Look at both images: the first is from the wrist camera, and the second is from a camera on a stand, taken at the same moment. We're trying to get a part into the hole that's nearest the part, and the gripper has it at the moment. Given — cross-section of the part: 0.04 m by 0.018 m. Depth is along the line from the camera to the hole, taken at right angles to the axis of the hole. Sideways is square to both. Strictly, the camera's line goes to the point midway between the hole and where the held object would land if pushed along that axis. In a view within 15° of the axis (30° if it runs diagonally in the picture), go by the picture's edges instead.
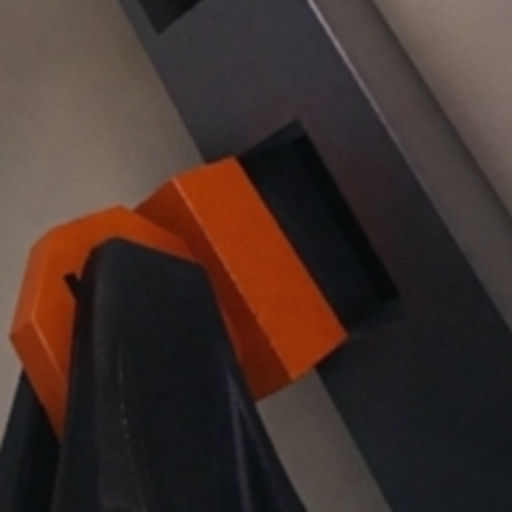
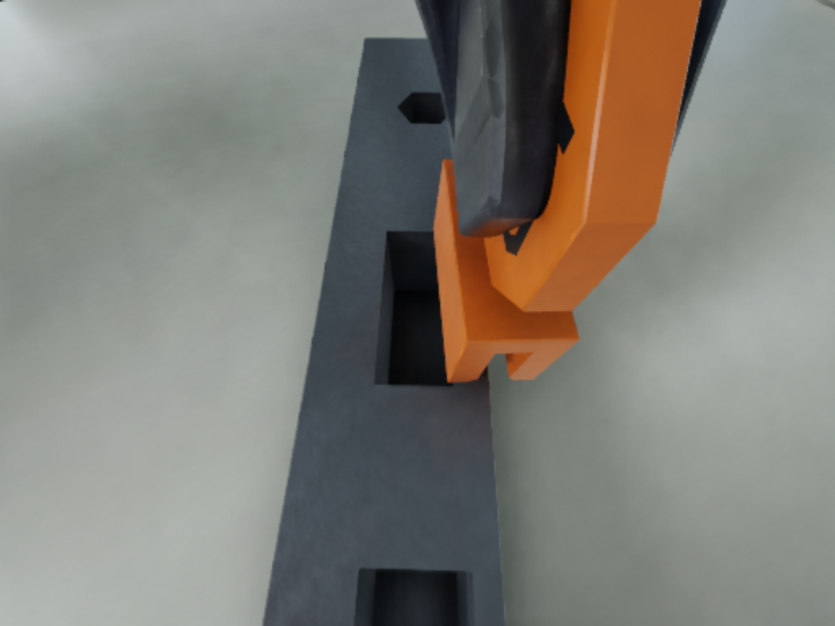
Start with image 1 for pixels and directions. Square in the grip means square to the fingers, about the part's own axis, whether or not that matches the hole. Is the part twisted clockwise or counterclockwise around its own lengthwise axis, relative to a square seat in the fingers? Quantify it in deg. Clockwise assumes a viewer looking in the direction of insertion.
Counterclockwise, 3 degrees
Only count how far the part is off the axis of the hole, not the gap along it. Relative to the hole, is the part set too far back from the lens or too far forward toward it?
Too far back from the lens, 13 mm.
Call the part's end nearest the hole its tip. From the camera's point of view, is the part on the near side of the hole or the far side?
The far side.
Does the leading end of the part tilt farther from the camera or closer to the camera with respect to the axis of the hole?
Closer
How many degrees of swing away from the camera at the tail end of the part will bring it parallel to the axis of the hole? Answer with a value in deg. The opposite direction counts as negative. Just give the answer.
-4
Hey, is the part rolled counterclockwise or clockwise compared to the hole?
Counterclockwise
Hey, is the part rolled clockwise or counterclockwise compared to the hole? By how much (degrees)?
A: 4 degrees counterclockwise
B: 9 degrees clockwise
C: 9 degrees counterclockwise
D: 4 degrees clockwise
A
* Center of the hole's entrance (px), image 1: (313, 233)
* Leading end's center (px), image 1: (258, 263)
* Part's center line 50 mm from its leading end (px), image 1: (88, 357)
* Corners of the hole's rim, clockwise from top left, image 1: (227, 163), (297, 117), (412, 314), (329, 350)
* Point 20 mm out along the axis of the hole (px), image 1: (265, 260)
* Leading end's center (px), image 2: (478, 296)
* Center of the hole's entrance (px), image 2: (421, 299)
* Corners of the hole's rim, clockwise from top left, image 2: (386, 230), (459, 232), (465, 386), (374, 384)
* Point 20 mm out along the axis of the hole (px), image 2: (422, 246)
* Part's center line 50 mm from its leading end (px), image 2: (576, 58)
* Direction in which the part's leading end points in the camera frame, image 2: [-0.06, 0.46, 0.89]
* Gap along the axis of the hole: 2 mm
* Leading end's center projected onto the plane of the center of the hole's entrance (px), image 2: (477, 300)
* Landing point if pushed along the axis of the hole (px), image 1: (263, 260)
